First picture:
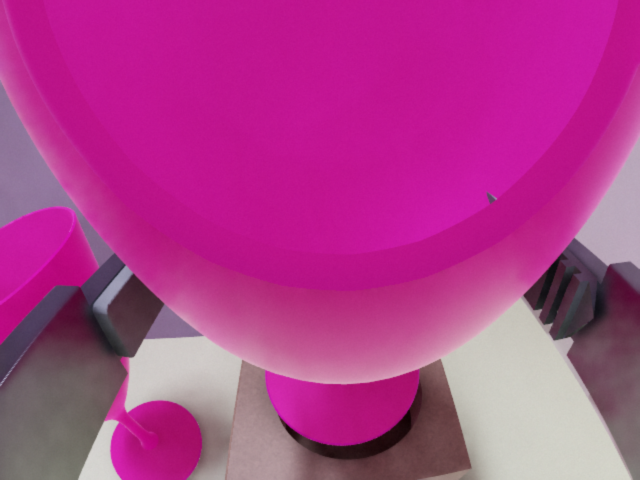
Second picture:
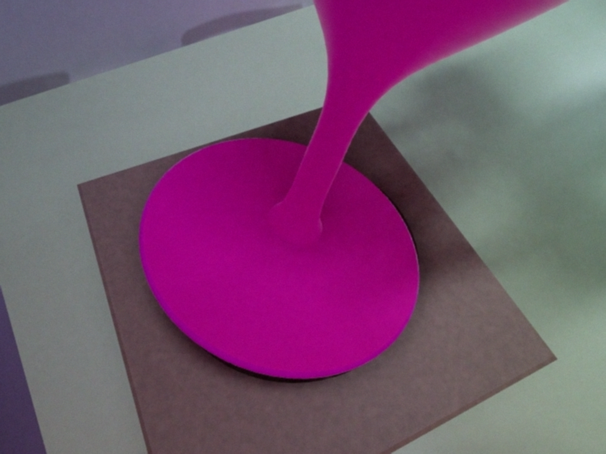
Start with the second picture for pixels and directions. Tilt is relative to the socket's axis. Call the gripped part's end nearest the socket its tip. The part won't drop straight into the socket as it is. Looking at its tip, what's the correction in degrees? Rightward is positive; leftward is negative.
+13.9°
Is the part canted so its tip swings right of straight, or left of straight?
Left
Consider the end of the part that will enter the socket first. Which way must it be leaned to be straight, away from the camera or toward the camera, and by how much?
Away from the camera, 6.7°
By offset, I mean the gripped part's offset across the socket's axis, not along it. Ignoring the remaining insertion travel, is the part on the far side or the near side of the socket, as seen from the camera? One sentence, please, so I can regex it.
It is on the near side.
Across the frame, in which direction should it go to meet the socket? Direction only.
right
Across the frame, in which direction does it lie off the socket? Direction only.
left
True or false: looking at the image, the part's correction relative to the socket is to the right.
True
